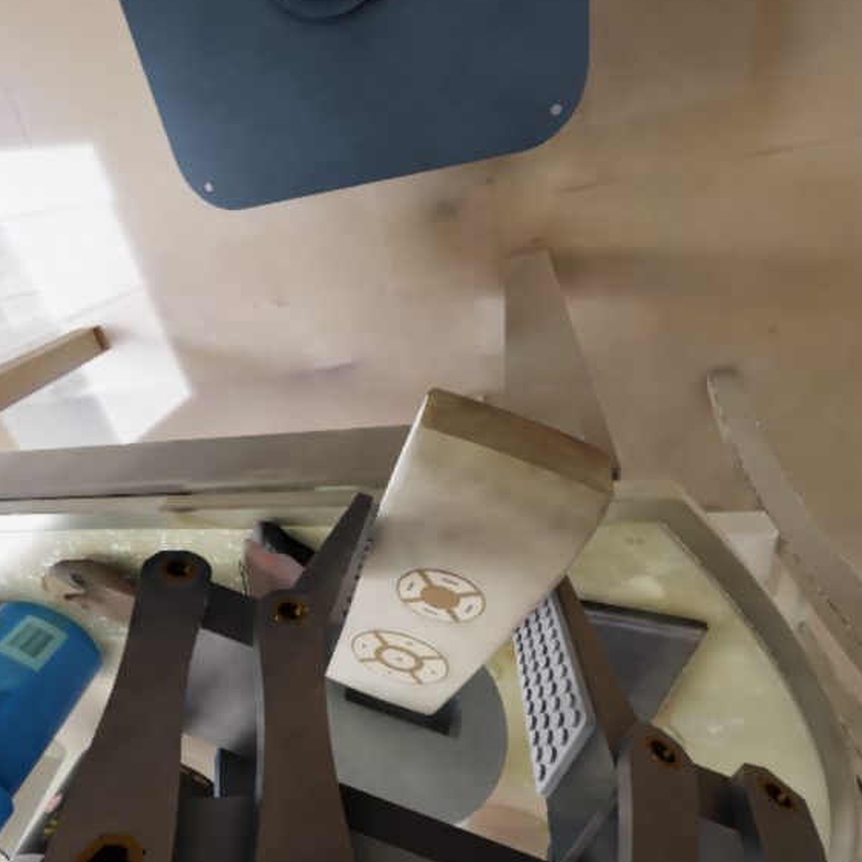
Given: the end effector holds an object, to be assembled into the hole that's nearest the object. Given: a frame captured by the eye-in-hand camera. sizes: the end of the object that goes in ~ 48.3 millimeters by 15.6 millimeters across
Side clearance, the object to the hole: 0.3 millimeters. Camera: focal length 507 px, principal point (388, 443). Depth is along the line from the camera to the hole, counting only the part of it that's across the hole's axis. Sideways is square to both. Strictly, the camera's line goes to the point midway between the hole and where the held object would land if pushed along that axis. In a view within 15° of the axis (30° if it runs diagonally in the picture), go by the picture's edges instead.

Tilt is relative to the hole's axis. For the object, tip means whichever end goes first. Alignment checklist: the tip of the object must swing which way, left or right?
right
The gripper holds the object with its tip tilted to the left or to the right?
The tip is tilted to the left.
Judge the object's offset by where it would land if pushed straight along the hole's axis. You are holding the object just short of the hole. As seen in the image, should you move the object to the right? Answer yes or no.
Yes
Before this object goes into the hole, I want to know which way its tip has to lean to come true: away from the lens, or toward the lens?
Toward the lens
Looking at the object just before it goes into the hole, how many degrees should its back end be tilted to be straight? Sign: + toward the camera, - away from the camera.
-6°
